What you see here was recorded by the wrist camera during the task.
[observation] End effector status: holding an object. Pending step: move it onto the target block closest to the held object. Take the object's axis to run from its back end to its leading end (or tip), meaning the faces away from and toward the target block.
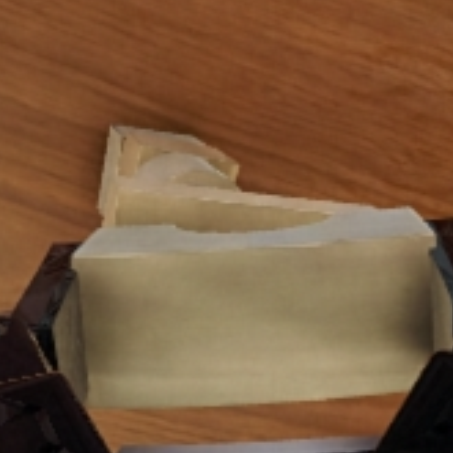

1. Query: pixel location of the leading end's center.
(259, 288)

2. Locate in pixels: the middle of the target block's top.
(251, 271)

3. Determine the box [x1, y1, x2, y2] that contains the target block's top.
[96, 186, 397, 343]

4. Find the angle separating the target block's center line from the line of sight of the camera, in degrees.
22

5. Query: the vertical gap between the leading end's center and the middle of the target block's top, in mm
11.6

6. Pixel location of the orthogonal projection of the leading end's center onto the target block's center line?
(267, 287)

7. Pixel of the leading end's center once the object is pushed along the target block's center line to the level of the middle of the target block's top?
(243, 272)

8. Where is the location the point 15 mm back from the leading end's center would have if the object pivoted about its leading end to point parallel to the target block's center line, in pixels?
(281, 312)

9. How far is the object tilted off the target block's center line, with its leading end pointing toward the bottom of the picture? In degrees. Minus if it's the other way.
4

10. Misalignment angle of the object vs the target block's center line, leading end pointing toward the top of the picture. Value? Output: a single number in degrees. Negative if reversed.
-4

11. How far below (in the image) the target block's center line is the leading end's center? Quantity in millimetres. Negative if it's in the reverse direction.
0.1

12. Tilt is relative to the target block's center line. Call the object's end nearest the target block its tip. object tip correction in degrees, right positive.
-16

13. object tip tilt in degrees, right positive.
16

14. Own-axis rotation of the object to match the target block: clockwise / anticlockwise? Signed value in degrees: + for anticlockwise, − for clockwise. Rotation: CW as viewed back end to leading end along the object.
-13

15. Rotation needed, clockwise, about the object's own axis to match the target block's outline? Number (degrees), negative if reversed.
13

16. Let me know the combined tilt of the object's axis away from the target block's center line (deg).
16
